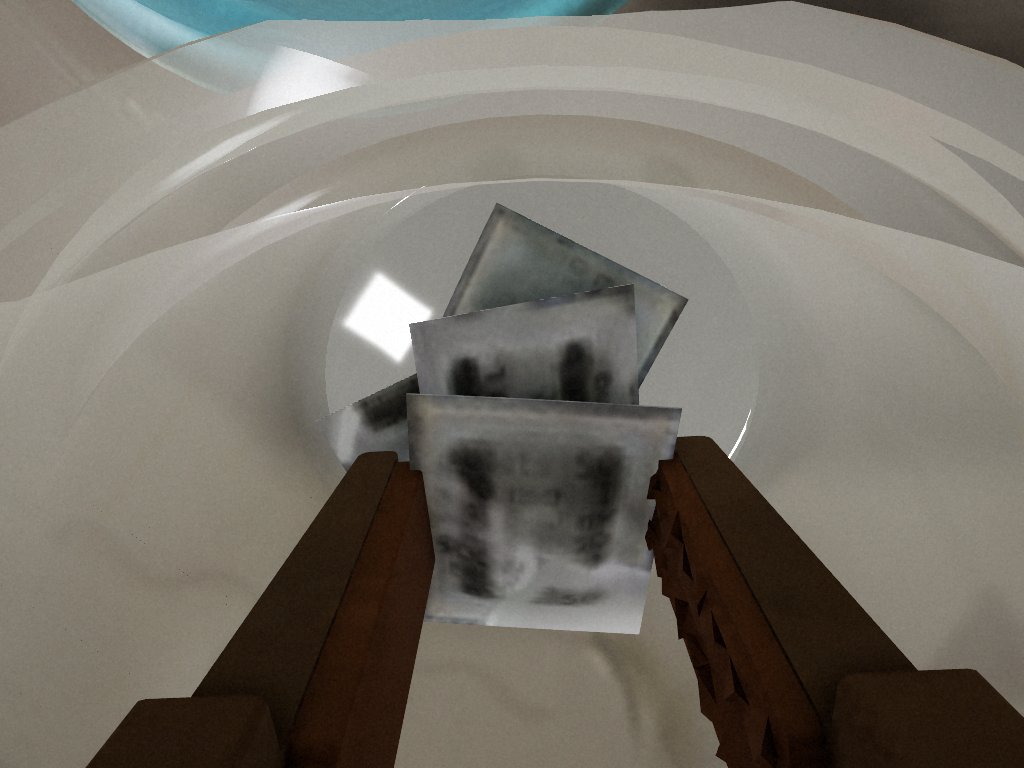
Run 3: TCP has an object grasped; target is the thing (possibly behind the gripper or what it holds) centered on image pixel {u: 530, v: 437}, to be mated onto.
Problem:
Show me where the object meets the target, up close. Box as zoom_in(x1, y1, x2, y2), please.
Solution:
zoom_in(320, 190, 760, 630)
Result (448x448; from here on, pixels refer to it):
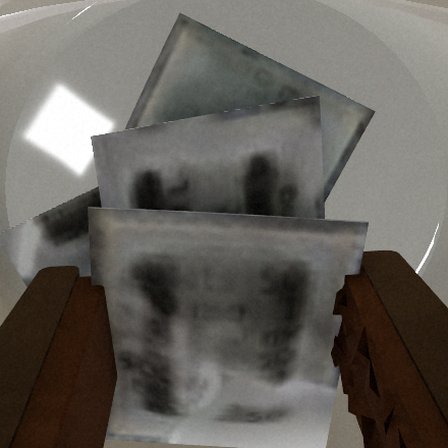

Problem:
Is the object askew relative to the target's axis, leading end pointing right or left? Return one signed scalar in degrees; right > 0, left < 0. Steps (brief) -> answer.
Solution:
Leading end at x=219, y=331
10 mm back along its center line: x=222, y=399
If it were straight, that would be at x=220, y=387
The difference has a component of 1.9 px right
At about 10.64 px/mm, that's 1.9 / 10.64 = 0.2 mm
Its rear end leans asin(0.2 / 10) = 1° that way, so its leading end points left
Answer: -1

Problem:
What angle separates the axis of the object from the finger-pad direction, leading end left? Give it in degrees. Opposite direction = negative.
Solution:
0

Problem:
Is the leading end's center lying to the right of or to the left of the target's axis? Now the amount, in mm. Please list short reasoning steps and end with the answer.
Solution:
Leading end at x=219, y=331, target at x=214, y=251
Gap along the axis ≈ 6.7 mm
Pushed straight on, it lands at x=218, y=302
Its miss has a component of 3.6 px right
Scale that way ≈ 8.51 px/mm
Offset = 3.6 / 8.51 = 0.4 mm
Answer: right, 0.4 mm

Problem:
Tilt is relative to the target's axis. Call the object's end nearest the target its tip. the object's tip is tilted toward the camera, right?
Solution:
yes

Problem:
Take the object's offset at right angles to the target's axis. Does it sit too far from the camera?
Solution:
Yes.
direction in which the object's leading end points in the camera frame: [0.01, -0.44, 0.90]
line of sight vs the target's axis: 23°
